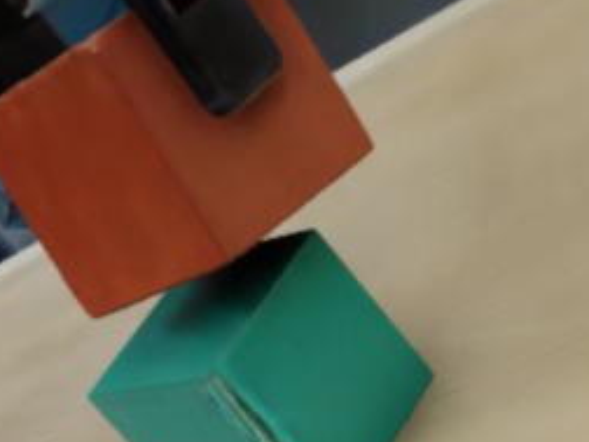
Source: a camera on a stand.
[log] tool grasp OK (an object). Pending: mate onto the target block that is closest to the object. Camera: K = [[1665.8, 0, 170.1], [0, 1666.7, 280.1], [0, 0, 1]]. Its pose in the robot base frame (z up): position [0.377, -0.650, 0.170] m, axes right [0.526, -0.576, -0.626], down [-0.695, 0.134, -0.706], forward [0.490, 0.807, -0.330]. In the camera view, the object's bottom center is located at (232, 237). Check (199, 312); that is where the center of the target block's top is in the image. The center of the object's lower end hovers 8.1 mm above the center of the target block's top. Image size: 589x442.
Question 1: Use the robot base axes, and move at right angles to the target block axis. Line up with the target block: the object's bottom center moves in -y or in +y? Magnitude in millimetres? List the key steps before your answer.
Move right ≈ -15.8 mm, along [0.84, -0.54, 0.00]
Move away from the camera ≈ 0.9 mm, along [0.54, 0.84, 0.00]
y: -15.8 × -0.54 + 0.9 × 0.84 = 9.3 mm
Answer: 9.3 mm +y
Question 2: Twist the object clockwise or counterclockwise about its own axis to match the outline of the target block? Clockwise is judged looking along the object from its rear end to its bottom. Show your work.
Across its bottom, its midline runs from (156, 296) to (302, 182)
Matched to the target block, that would run from (152, 298) to (307, 180)
So it's rolled about 4° counterclockwise
Answer: Clockwise
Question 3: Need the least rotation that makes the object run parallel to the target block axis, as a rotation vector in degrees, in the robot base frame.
[6, -14, 0]
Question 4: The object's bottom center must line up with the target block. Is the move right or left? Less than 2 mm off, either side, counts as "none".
Left
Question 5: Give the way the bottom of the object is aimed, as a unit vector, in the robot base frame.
[-0.24, -0.10, -0.97]
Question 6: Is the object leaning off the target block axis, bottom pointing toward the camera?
Yes
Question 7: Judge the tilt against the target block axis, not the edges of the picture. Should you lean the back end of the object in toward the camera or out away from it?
toward
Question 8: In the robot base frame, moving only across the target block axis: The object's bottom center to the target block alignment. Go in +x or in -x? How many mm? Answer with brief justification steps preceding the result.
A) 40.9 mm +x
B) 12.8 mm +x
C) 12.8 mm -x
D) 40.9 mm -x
Move right ≈ -15.8 mm, along [0.84, -0.54, 0.00]
Move away from the camera ≈ 0.9 mm, along [0.54, 0.84, 0.00]
x: -15.8 × 0.84 + 0.9 × 0.54 = -12.8 mm
Answer: C
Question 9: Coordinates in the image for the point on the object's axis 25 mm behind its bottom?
(169, 135)
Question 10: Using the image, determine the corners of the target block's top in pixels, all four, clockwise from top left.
(190, 255), (319, 223), (209, 379), (83, 398)
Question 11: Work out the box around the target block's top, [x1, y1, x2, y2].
[83, 223, 319, 398]
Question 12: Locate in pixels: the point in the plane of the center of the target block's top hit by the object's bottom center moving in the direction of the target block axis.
(256, 264)
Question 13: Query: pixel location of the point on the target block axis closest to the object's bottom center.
(175, 285)
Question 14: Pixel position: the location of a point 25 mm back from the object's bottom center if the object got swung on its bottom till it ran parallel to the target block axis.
(157, 149)
